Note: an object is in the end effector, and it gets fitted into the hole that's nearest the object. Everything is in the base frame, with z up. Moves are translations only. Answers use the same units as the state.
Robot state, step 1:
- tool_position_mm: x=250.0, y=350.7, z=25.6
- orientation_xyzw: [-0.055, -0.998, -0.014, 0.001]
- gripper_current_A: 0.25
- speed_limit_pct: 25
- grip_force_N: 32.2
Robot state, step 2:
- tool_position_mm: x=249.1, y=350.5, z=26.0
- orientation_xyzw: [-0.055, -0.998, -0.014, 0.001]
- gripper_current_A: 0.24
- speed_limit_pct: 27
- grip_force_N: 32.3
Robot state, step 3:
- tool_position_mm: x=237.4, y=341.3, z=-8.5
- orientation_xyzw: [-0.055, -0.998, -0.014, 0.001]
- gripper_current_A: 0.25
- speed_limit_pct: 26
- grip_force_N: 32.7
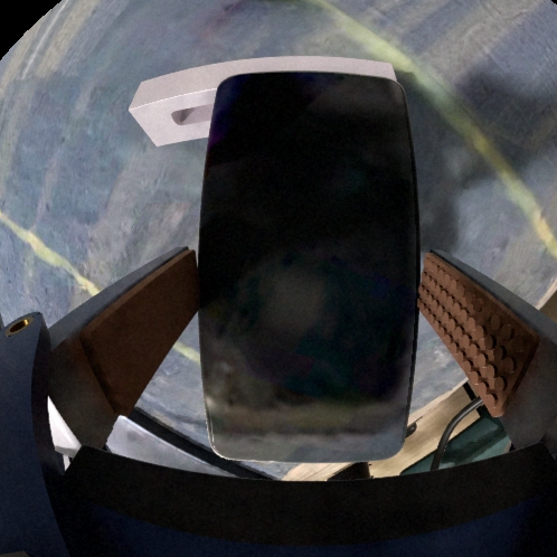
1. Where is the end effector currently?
x=237.4, y=341.3, z=-8.5
